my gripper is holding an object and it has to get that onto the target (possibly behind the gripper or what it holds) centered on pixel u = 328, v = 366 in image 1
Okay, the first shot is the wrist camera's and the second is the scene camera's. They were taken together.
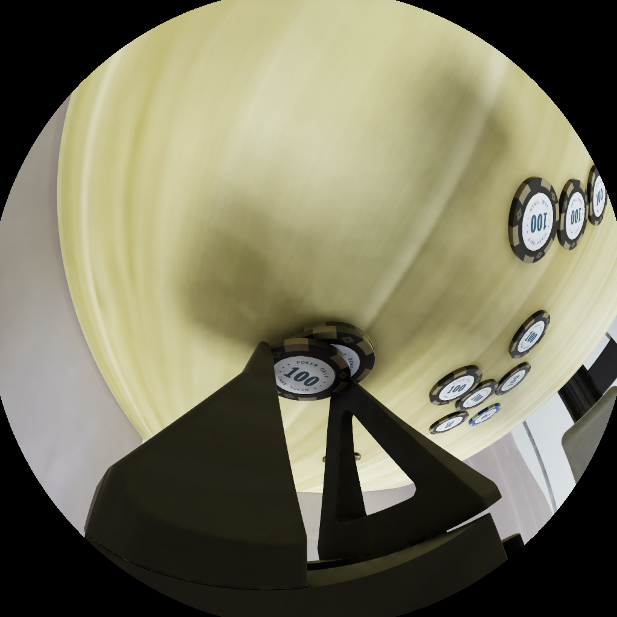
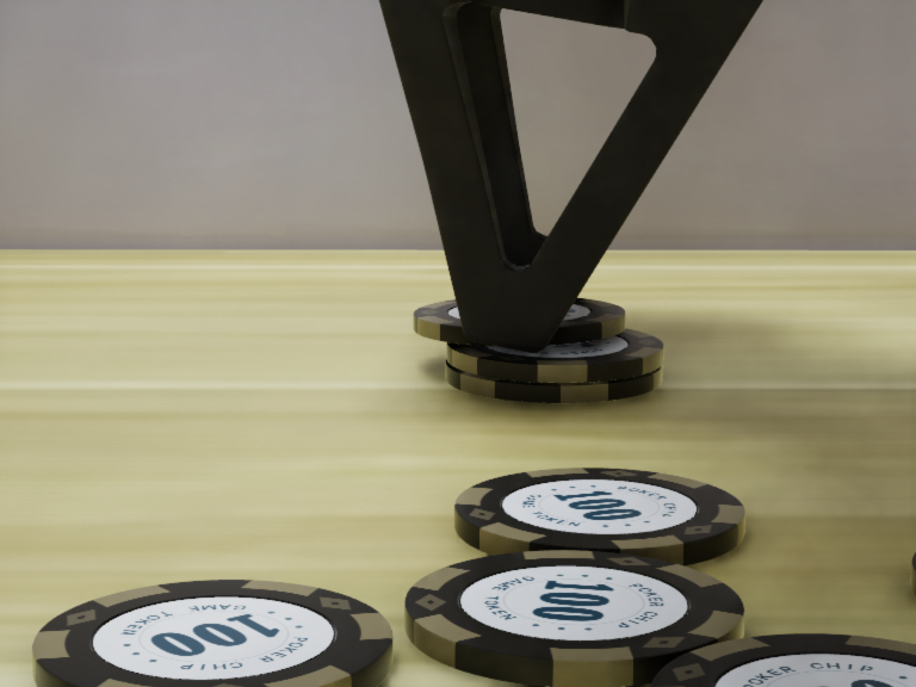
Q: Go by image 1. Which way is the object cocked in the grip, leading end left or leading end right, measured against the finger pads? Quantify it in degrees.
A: Can't tell exactly from this view: probably between 20.0° left and 13.0° right. I'd look again from closer, or from another side.
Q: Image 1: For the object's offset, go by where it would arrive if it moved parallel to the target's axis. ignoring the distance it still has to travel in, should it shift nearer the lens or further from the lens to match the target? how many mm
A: nearer the lens, 1.8 mm
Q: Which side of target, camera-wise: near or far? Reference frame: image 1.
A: Far.
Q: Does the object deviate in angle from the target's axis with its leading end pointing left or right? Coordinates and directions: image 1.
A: right
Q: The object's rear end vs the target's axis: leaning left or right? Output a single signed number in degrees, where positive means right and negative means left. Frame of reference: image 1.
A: -1.8
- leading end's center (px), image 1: [303, 371]
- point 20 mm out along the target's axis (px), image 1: [331, 407]
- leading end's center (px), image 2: [519, 328]
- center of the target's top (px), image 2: [554, 342]
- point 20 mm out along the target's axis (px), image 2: [556, 235]
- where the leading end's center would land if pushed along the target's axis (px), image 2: [519, 332]
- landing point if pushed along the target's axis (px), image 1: [303, 369]
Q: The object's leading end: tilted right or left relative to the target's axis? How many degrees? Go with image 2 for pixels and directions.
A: right, 1.1°
